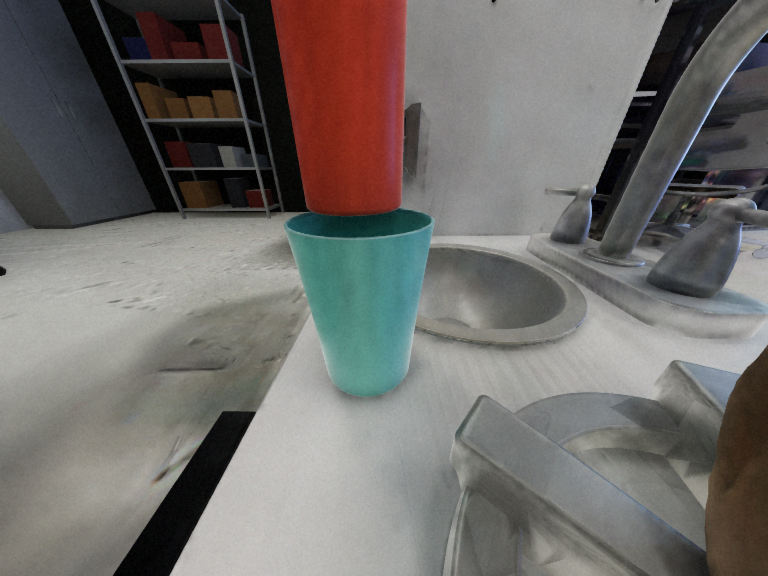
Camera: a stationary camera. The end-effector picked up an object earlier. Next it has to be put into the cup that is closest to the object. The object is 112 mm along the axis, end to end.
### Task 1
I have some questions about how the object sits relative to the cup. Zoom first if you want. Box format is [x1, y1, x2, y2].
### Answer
[200, 0, 540, 340]
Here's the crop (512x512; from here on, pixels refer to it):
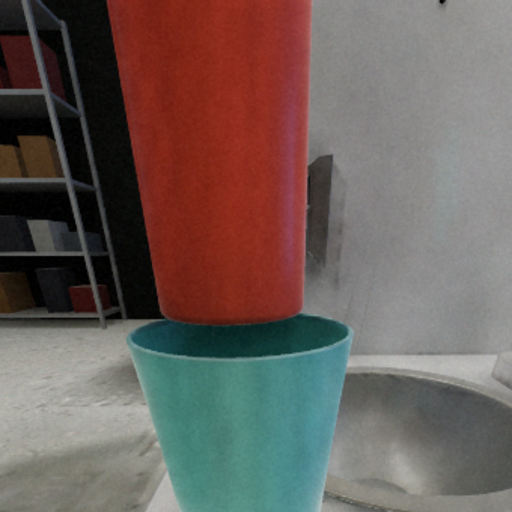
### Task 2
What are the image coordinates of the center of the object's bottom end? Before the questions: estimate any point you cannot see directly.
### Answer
(233, 313)
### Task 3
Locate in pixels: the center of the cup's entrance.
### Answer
(242, 328)
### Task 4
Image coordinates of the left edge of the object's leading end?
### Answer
(163, 315)
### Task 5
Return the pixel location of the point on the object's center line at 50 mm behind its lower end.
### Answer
(212, 13)
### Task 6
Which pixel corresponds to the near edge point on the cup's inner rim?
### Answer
(245, 357)
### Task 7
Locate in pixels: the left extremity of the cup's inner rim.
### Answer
(134, 331)
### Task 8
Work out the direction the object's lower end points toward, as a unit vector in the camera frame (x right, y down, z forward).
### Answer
[0.01, 0.88, 0.48]
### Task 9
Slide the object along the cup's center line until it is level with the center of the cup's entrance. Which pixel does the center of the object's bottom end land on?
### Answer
(234, 320)
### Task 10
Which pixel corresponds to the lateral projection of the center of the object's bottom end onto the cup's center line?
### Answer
(242, 320)
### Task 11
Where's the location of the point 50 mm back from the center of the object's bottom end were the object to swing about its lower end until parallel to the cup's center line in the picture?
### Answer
(214, 13)
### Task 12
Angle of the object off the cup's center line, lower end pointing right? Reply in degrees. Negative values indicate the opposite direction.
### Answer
0.3
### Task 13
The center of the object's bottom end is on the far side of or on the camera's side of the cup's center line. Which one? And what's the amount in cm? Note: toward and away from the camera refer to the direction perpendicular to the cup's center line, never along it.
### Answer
far side, 0.98 cm
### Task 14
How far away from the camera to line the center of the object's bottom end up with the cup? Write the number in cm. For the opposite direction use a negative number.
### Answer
-0.98
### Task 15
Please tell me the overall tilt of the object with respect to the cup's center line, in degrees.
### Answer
0.3°
